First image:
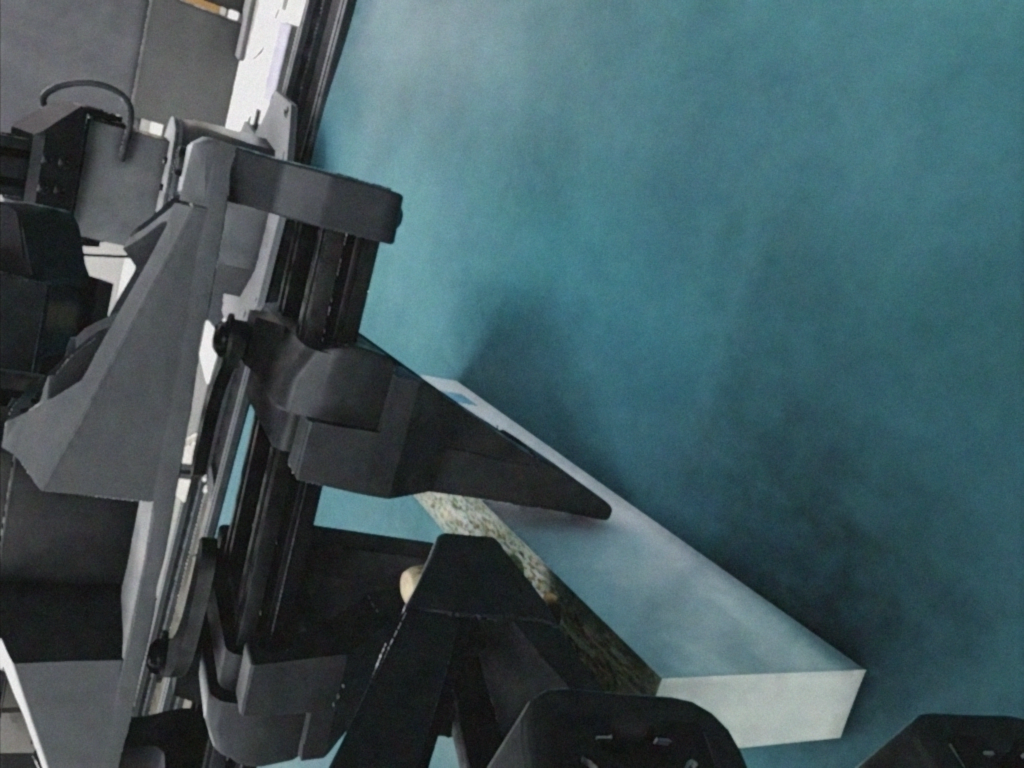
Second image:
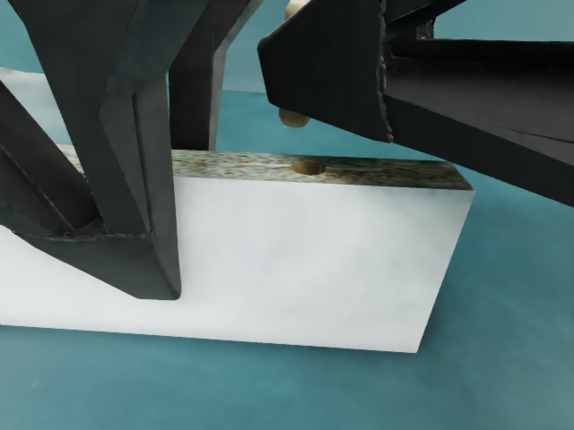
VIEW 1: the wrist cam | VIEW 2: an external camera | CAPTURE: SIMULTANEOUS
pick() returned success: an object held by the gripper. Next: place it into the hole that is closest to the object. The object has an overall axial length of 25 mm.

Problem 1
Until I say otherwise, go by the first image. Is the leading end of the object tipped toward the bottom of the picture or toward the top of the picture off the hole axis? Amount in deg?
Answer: Up, 10°
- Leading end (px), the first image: x=517, y=569
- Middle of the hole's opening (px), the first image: x=550, y=611
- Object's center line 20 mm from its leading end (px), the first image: x=428, y=584
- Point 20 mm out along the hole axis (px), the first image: x=464, y=610
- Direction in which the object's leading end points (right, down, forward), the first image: [0.86, -0.02, 0.51]
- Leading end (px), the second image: x=294, y=122
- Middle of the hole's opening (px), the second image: x=308, y=167
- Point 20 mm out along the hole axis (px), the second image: x=313, y=75
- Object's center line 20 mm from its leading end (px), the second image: x=303, y=28
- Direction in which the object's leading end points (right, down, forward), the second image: [-0.08, 0.75, 0.66]
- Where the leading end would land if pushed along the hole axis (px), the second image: x=293, y=155
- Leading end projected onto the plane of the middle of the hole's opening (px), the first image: x=550, y=571
